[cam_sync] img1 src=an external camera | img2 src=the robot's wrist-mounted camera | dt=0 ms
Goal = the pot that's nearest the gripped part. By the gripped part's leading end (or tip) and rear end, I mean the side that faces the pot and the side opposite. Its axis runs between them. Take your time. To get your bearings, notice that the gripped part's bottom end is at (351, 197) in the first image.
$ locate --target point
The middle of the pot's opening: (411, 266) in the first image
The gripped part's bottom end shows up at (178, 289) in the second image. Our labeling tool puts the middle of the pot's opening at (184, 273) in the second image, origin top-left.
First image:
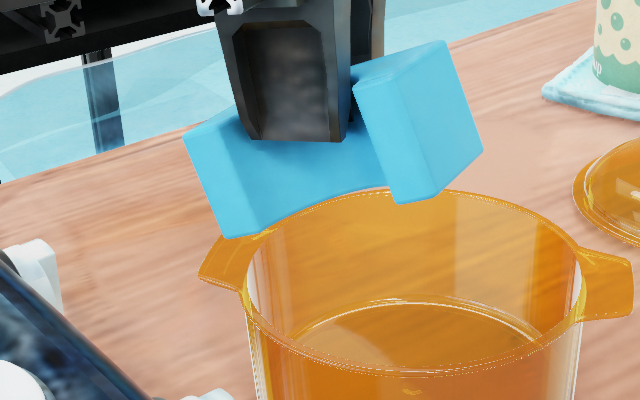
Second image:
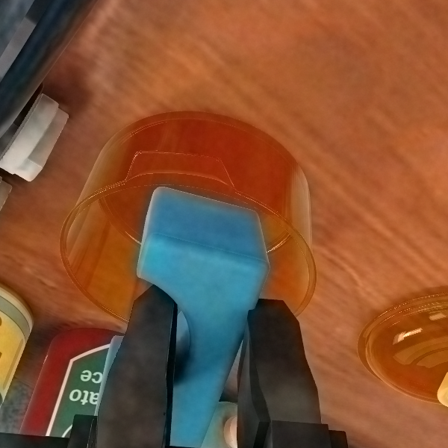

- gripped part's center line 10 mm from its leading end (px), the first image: (337, 160)
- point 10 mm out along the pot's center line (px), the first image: (411, 232)
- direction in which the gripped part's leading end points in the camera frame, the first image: [0.36, 0.91, 0.22]
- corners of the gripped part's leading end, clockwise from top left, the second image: (155, 183), (261, 210), (198, 381), (105, 360)
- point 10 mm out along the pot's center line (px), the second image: (180, 297)
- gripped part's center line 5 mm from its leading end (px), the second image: (178, 299)
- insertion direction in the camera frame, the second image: [0.15, -0.68, 0.71]
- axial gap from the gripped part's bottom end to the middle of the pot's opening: 18 mm
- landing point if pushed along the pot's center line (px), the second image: (187, 244)
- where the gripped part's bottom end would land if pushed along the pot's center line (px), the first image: (354, 258)
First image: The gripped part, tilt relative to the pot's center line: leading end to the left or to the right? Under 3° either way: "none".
right
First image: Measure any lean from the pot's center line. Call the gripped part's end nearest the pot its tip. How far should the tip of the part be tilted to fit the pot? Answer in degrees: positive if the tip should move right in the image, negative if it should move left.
-19°
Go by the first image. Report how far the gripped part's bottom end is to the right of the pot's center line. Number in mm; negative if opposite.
-15
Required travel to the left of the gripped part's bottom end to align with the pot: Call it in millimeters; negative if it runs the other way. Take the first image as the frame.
-15
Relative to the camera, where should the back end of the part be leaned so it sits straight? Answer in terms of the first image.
Toward the camera
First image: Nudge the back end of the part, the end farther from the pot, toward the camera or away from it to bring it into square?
Toward the camera
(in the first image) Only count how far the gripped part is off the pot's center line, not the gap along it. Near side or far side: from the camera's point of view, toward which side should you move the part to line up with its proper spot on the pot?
Near side
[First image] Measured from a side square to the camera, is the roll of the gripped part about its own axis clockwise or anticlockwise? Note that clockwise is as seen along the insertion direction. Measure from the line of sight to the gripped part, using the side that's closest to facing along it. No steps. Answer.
clockwise
